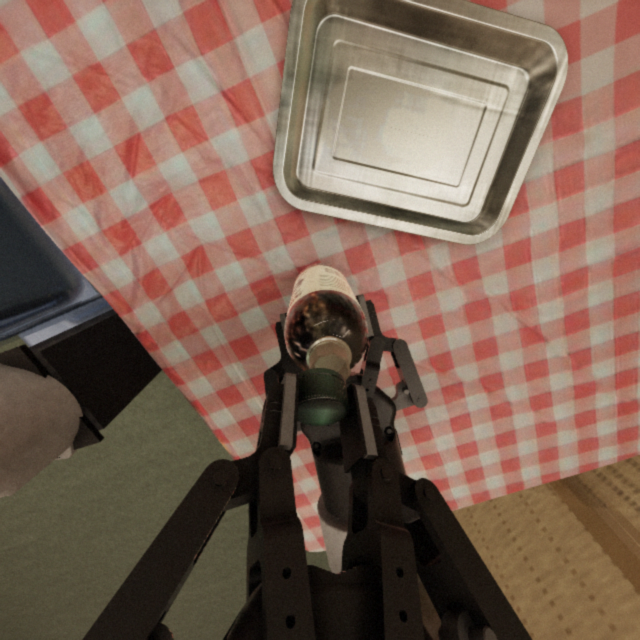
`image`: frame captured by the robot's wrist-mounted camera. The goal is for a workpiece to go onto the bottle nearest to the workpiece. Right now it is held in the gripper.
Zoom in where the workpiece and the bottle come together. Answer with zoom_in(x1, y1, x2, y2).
zoom_in(250, 330, 370, 450)
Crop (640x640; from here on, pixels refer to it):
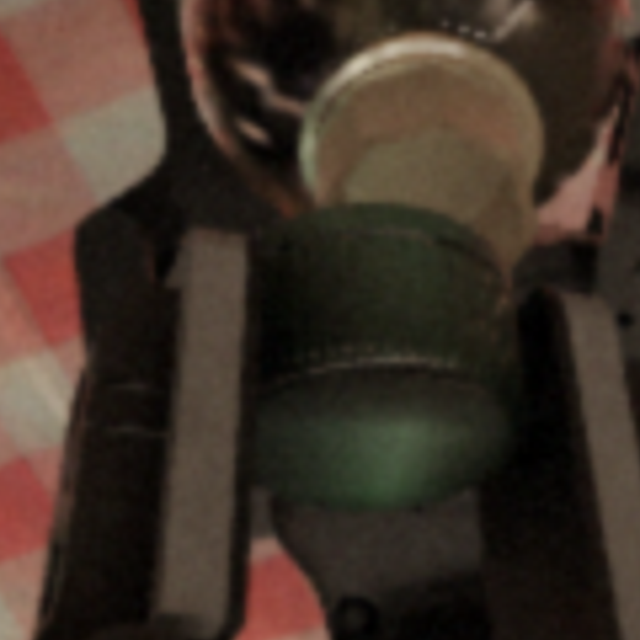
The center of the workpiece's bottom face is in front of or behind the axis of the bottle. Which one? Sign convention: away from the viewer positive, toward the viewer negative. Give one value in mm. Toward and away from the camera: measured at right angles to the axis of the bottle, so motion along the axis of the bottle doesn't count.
2.9
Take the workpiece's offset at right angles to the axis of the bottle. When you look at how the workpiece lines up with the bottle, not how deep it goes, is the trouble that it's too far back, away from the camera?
Yes
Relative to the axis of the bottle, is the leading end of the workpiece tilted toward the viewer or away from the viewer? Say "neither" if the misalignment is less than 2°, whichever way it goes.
toward
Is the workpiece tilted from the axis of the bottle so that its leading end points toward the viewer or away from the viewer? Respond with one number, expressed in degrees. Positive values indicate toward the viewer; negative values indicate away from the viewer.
20
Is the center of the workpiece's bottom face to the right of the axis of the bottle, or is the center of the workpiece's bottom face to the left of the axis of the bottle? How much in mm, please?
7.2 mm left
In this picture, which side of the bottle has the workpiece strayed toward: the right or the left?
It has strayed toward the left.
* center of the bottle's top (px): (429, 217)
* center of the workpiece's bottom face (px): (366, 289)
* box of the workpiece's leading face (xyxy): [224, 200, 509, 368]
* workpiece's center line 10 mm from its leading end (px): (369, 375)
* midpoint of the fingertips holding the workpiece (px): (375, 369)
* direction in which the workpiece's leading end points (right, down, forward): [-0.03, -0.66, 0.75]
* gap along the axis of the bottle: 8.3 mm
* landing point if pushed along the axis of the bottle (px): (365, 245)
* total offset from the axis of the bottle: 7.8 mm
